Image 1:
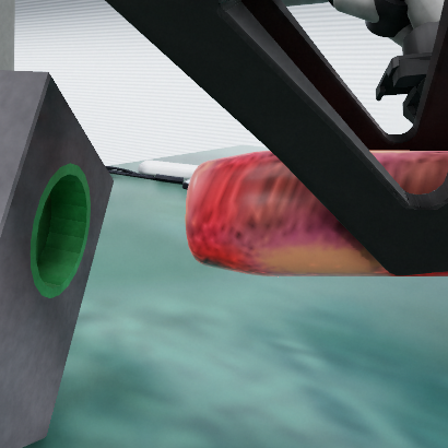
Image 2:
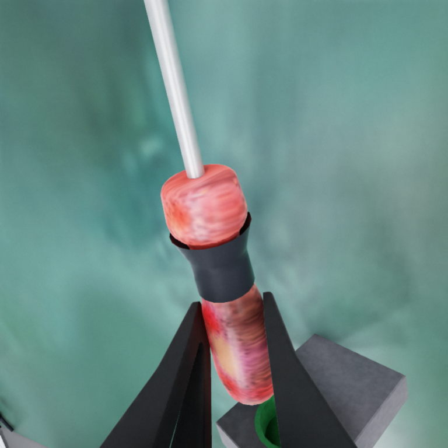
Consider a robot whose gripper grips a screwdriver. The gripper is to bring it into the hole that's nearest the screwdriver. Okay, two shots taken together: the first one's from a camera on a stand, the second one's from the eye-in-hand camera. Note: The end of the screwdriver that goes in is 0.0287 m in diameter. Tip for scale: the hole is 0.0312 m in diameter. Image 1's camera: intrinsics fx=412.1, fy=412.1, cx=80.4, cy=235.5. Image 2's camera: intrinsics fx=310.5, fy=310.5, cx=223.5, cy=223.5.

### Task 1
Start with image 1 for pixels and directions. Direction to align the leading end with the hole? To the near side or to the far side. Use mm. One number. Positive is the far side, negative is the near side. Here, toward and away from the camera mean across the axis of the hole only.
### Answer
-6.8
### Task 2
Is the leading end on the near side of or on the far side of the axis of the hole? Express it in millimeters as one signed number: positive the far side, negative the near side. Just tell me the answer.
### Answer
6.8
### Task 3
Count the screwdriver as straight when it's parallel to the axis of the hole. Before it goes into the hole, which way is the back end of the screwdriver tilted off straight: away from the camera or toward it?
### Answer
The back end is tilted 9.5° toward the camera.
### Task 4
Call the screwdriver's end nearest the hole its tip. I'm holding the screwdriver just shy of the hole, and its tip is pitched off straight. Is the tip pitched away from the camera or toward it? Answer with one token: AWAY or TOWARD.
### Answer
AWAY
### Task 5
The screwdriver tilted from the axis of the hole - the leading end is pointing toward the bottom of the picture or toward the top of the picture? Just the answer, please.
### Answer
down
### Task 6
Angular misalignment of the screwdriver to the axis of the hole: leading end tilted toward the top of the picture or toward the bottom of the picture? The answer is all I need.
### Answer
down
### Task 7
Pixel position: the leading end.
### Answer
[196, 213]
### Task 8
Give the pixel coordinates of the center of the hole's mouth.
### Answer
[64, 231]
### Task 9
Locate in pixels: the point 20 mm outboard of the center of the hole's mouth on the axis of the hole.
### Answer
[134, 244]
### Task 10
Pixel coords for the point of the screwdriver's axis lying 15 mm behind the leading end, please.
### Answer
[259, 213]
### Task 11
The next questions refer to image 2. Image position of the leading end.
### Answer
[253, 379]
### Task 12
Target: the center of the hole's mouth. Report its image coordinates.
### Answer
[289, 418]
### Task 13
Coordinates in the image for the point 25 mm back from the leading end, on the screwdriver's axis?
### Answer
[243, 345]
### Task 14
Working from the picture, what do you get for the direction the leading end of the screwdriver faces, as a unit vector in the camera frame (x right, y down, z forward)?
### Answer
[0.21, 0.85, 0.49]
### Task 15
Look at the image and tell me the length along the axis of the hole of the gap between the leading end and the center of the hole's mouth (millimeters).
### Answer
33.1
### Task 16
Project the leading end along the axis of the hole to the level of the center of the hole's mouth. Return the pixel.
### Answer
[268, 430]
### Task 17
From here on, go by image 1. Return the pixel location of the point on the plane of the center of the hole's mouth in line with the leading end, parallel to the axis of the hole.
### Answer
[80, 196]
